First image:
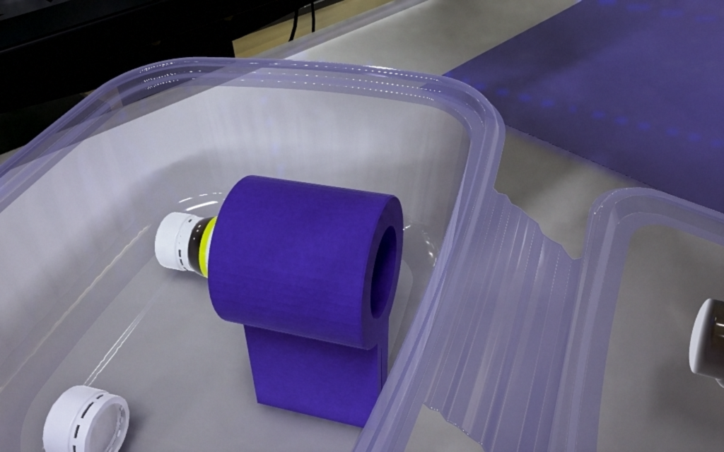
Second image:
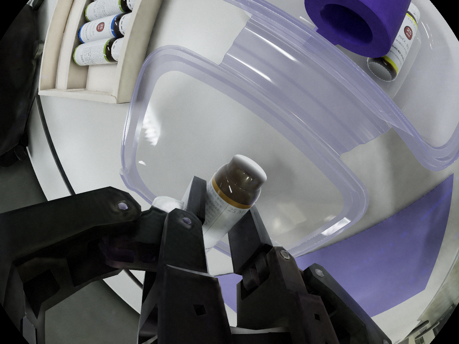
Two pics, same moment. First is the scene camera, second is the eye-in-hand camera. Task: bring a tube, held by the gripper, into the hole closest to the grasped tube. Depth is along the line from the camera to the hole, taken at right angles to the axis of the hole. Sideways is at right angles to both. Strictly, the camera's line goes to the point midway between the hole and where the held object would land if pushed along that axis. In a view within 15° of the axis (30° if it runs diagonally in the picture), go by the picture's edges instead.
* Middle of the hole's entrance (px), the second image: [346, 25]
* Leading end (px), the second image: [250, 167]
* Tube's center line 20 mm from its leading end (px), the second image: [227, 197]
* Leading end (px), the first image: [702, 335]

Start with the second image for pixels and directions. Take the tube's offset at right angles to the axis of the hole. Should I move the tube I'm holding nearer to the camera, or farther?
I should move it nearer.

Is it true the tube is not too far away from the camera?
No
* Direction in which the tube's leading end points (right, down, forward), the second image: [0.51, -0.72, -0.48]
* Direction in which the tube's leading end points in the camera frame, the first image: [-0.95, -0.22, 0.22]
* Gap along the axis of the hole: 7.73 cm
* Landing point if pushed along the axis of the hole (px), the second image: [344, 29]

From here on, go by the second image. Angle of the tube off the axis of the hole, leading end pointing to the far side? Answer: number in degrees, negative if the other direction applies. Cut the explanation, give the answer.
-5

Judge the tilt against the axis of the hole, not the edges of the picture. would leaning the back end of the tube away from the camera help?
no
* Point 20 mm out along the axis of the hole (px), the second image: [325, 57]
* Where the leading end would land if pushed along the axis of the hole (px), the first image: [385, 279]
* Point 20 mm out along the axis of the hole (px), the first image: [460, 285]
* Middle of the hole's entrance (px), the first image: [384, 272]

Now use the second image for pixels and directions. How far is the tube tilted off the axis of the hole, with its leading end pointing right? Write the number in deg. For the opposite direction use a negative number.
1
